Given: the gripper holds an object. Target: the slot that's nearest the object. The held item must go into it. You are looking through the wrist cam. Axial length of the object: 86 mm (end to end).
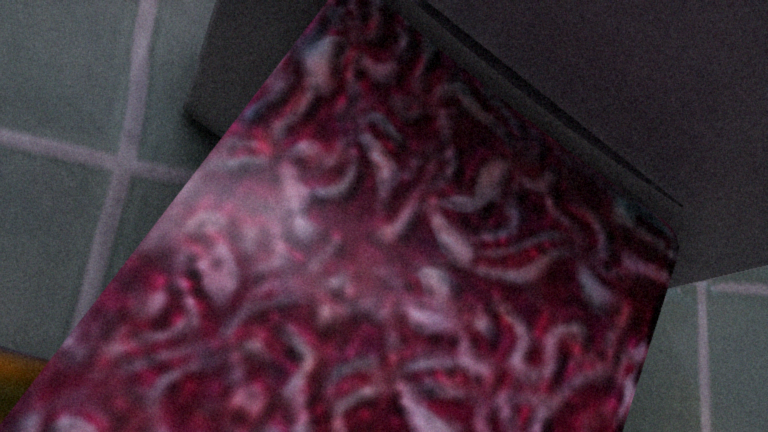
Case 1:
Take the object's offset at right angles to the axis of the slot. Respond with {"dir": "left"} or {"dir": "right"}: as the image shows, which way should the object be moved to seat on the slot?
{"dir": "left"}

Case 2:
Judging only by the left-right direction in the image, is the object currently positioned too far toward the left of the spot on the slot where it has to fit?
No

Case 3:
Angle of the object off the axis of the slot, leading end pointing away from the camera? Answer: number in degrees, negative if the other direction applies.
1

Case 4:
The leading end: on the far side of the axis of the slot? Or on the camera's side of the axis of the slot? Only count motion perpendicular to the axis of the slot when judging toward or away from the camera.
far side

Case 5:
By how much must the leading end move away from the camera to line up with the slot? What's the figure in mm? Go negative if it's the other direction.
-1.6

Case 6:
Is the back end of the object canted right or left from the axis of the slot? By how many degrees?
right, 1°

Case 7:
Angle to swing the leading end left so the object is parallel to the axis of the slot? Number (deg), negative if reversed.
-1

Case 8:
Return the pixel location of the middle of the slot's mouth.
[518, 82]

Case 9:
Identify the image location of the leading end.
[523, 113]

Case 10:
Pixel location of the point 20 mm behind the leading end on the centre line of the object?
[462, 233]

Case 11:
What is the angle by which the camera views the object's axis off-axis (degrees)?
50°

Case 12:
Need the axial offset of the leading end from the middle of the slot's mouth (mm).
3.0 mm
